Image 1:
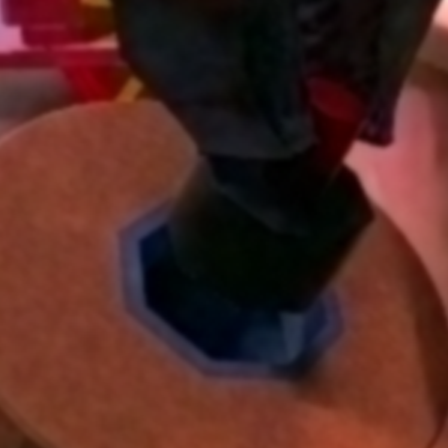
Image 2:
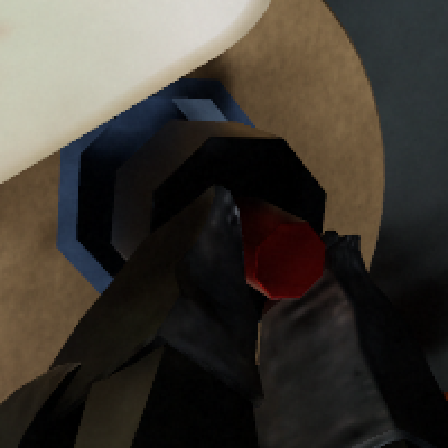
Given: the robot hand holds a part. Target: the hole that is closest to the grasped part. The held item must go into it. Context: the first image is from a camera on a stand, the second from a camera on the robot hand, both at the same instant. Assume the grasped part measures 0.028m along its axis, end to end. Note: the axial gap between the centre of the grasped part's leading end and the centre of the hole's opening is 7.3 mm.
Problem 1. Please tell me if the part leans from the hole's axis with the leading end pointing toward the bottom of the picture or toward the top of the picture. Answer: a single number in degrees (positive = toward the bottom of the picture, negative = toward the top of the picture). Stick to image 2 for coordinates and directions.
-6
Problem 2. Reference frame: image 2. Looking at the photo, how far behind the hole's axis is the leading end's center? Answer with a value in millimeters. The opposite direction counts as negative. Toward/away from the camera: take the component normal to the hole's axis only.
0.5
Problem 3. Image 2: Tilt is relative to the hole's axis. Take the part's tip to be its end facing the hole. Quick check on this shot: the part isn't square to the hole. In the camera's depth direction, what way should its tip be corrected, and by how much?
Toward the camera, 4°
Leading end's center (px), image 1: (252, 252)
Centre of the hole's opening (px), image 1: (236, 283)
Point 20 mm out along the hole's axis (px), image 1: (293, 197)
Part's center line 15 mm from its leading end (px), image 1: (294, 175)
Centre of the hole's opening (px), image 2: (169, 196)
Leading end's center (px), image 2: (195, 207)
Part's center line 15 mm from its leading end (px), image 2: (241, 233)
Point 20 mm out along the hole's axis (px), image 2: (240, 216)
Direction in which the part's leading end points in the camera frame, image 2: [-0.36, -0.19, 0.92]
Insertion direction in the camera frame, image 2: [-0.45, -0.11, 0.89]
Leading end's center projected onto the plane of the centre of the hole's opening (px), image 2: (171, 200)
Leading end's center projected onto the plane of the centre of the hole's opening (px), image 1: (232, 282)
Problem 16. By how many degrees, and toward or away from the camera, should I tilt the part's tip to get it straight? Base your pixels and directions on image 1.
6 degrees, away from the camera.
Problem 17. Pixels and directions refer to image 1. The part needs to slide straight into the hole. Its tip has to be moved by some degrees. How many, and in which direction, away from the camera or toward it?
6 degrees, away from the camera.
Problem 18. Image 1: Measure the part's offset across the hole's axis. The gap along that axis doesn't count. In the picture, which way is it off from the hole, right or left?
left
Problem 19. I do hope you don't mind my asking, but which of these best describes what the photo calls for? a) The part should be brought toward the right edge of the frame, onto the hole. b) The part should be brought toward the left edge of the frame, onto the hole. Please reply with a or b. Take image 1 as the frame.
a
